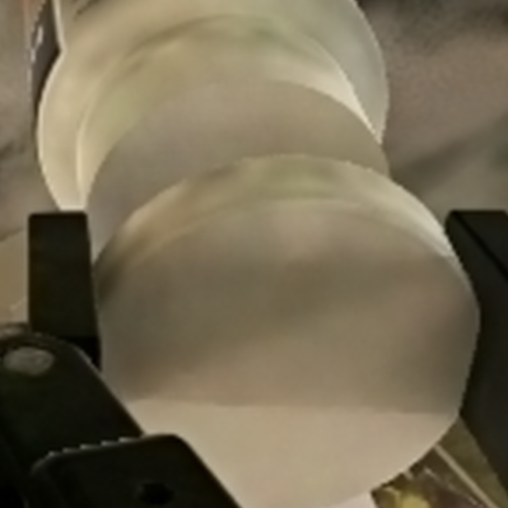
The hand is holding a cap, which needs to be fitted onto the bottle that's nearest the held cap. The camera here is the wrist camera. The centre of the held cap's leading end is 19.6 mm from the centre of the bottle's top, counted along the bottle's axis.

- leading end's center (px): [265, 322]
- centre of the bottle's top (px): [237, 217]
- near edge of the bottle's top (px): [199, 85]
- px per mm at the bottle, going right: 7.6
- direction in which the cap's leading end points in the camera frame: [-0.01, -0.58, 0.82]
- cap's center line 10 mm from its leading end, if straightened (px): [279, 373]
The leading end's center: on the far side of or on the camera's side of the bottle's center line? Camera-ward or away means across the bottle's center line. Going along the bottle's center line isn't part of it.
far side
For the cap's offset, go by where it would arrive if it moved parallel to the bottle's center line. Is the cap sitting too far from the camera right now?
Yes
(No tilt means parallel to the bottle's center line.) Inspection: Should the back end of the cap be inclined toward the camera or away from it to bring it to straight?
The back end should be inclined 2° away from the camera.
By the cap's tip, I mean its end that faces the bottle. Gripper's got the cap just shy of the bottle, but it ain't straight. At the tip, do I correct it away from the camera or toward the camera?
Toward
